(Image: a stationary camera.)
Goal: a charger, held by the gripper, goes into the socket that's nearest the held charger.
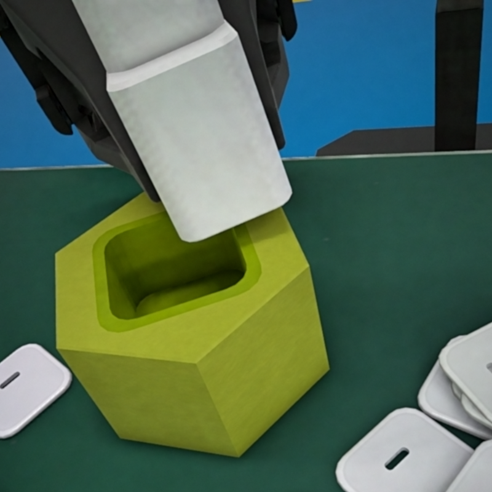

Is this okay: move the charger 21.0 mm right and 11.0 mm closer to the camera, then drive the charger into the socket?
Not yet. That move goes the wrong way. Swing the charger's top 5° right and 10° closer to the camera, pivoting on its lower end. Move the charger 21.0 mm left and 11.0 mm closer to the camera. Then guide it straight in.

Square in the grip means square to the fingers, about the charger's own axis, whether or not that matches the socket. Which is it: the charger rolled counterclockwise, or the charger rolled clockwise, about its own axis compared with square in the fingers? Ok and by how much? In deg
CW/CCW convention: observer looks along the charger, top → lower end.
clockwise, 1°
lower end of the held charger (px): (230, 200)
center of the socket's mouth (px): (171, 257)
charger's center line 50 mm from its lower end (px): (155, 22)
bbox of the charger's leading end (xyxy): [172, 157, 297, 249]
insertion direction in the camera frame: [0.21, 0.66, 0.72]
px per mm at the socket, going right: 3.6
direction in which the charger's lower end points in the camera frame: [0.33, 0.74, 0.59]
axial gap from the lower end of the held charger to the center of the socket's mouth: 4.1 mm
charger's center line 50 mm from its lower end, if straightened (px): (178, 25)
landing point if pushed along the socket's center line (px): (233, 211)
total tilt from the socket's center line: 11°
